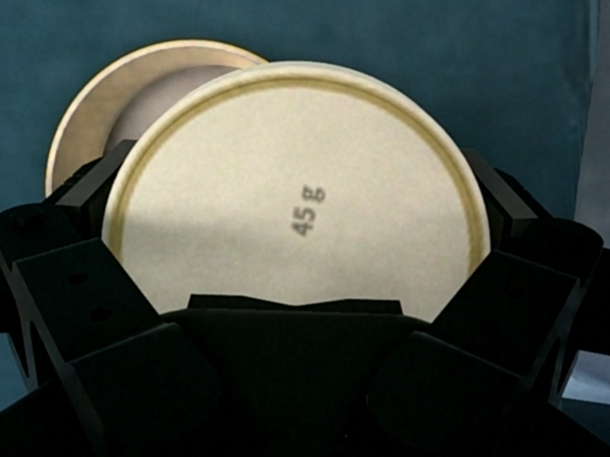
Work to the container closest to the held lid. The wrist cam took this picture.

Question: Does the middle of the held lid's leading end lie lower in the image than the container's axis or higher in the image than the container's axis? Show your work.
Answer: Leading end at (295, 242), container at (188, 185)
Gap along the axis ≈ 20.8 mm
Pushed straight on, it lands at (298, 229)
Its miss has a component of 43.4 px down in the image
Scale that way ≈ 4.14 px/mm
Offset = 43.4 / 4.14 = 10.5 mm
So: Lower
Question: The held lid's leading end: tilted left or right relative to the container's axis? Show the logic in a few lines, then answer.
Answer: Leading end at (295, 242)
10 mm back along its center line: (295, 263)
If it were straight, that would be at (293, 250)
The difference has a component of 1.8 px right
At about 5.22 px/mm, that's 1.8 / 5.22 = 0.3 mm
Its tail end leans asin(0.3 / 10) = 2° that way, so its leading end points left
So: Left
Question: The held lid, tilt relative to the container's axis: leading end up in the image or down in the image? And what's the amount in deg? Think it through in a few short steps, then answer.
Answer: Leading end at (295, 242)
10 mm back along its center line: (295, 263)
If it were straight, that would be at (293, 250)
The difference has a component of 12.9 px down in the image
At about 5.28 px/mm, that's 12.9 / 5.28 = 2.4 mm
Its tail end leans asin(2.4 / 10) = 14° that way, so its leading end points up in the image
So: Up, 14°
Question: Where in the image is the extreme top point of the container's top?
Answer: (190, 38)
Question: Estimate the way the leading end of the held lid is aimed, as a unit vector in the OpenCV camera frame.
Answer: [0.01, -0.20, 0.98]
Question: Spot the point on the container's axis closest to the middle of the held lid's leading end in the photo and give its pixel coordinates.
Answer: (167, 191)
